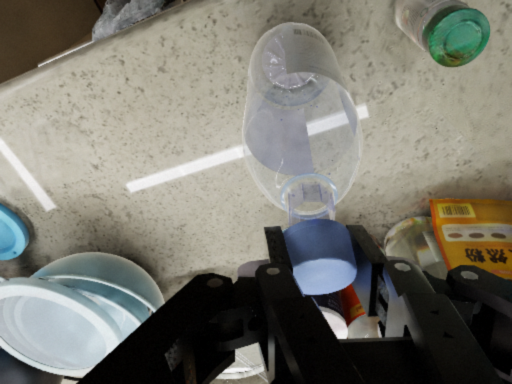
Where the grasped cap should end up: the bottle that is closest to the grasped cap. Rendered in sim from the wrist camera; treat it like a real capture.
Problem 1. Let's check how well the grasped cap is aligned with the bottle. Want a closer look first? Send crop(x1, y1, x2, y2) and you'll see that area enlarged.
crop(210, 160, 380, 330)
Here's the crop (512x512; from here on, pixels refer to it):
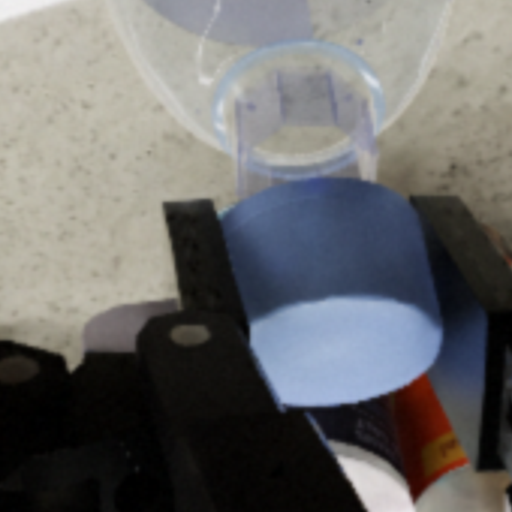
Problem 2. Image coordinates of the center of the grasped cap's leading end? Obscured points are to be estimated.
(314, 240)
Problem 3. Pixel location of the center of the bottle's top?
(306, 174)
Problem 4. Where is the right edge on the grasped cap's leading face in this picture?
(420, 226)
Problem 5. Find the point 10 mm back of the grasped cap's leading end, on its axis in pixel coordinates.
(324, 301)
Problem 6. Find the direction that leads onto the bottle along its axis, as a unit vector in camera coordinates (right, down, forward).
[0.03, -0.59, 0.81]
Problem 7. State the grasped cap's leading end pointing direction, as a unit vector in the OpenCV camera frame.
[-0.03, -0.74, 0.67]
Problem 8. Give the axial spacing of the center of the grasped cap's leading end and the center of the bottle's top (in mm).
26.8
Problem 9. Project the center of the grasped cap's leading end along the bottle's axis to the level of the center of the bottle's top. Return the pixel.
(299, 126)
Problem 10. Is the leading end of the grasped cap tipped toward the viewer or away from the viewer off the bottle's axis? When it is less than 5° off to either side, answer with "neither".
toward
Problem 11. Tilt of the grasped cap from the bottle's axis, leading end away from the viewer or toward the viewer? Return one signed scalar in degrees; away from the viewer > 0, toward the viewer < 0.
-13
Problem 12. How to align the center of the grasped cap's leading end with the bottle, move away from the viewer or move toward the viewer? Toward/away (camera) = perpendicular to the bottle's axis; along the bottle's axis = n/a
away
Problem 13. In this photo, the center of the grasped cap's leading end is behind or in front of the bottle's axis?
in front
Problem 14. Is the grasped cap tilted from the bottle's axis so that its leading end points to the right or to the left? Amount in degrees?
1° left
